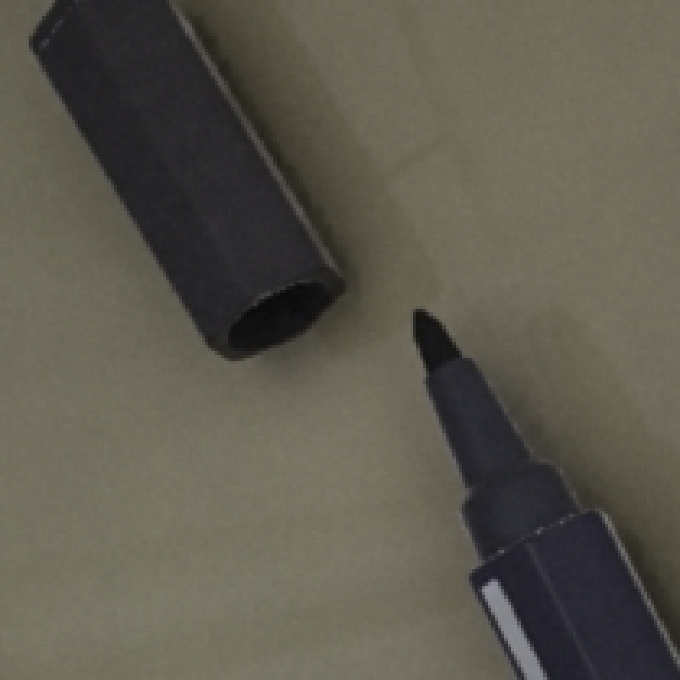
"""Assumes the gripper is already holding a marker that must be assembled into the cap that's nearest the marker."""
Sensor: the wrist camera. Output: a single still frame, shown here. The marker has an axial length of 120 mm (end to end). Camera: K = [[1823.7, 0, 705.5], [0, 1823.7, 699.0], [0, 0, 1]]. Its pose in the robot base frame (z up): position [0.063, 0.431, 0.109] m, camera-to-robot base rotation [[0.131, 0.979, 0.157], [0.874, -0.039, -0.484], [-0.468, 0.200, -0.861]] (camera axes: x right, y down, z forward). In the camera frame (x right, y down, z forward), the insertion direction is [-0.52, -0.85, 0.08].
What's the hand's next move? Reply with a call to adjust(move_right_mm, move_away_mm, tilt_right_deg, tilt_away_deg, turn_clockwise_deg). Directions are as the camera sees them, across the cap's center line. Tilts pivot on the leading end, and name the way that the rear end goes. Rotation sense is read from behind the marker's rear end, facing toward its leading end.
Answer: adjust(-8.4, 8.6, 4, -5, 0)

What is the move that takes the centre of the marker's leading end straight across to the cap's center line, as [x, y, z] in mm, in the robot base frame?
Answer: [5.4, -10.4, -2.5]

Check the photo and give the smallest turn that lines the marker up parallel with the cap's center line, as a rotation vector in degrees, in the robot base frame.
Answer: [1, -1, 6]

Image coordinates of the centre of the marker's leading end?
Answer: [416, 308]

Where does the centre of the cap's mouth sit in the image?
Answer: [279, 316]

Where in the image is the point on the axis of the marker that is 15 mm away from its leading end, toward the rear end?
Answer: [518, 509]

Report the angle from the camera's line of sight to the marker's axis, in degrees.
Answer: 75

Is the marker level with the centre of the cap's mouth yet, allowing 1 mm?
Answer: No

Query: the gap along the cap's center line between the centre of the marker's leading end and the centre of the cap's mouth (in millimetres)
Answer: 7.6

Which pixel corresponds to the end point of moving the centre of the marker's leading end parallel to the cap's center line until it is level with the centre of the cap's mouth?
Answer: [358, 213]
